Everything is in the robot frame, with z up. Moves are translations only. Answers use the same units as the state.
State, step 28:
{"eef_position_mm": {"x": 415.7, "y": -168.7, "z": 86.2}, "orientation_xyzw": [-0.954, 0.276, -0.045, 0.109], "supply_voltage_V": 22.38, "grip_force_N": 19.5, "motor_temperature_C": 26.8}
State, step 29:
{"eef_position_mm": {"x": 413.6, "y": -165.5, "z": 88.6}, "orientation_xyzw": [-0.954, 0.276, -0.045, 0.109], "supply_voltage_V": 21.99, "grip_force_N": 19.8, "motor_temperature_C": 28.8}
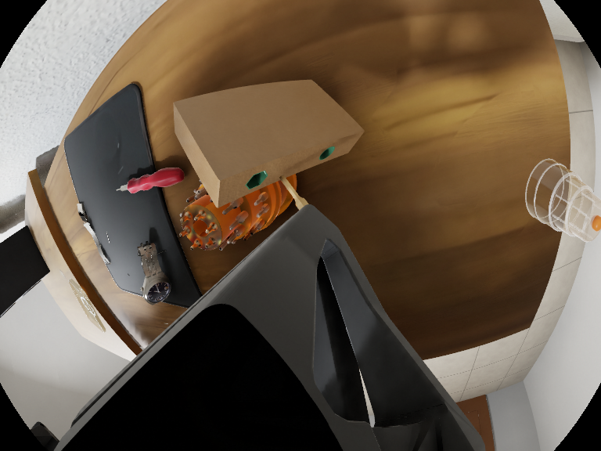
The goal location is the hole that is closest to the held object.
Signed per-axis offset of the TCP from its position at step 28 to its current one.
{"x": -2.1, "y": 3.2, "z": 2.4}

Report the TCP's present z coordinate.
88.6

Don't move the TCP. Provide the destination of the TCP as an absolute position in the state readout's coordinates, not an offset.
{"x": 413.6, "y": -165.5, "z": 88.6}
